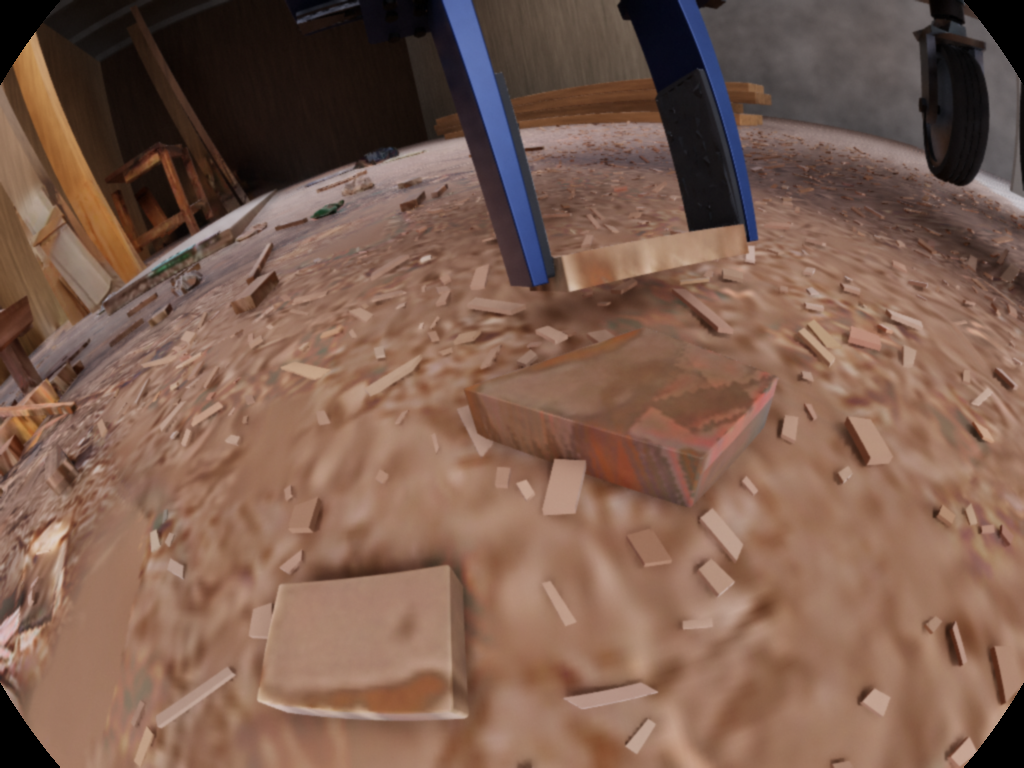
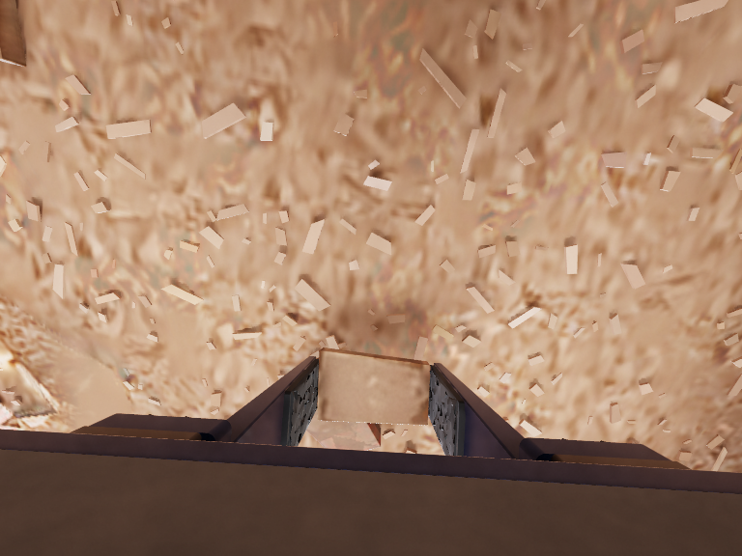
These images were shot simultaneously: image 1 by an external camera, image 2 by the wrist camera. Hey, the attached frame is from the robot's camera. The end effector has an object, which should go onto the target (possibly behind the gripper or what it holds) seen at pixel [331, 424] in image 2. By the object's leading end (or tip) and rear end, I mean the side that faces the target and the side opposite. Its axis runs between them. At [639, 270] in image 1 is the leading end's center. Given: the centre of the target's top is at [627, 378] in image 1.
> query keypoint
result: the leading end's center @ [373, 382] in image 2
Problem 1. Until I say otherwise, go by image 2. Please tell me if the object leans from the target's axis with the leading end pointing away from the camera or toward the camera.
Away

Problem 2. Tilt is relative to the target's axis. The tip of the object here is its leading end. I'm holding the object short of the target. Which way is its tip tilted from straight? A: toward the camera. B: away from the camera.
B

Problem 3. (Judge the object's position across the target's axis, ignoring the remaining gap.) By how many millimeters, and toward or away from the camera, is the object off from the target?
36.4 mm toward the camera.

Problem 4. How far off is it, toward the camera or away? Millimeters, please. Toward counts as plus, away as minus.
+36.4 mm
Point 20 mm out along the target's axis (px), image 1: [625, 285]
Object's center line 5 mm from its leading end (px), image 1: [635, 252]
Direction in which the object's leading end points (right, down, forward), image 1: [0.24, 0.93, 0.27]
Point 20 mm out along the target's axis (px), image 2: [324, 454]
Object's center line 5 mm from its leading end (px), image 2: [373, 385]
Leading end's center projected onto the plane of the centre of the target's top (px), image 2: [374, 375]
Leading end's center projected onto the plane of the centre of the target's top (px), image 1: [639, 289]

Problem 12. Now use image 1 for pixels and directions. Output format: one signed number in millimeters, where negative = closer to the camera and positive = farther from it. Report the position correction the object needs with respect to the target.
-41.0

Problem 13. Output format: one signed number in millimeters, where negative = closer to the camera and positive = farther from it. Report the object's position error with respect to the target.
41.0
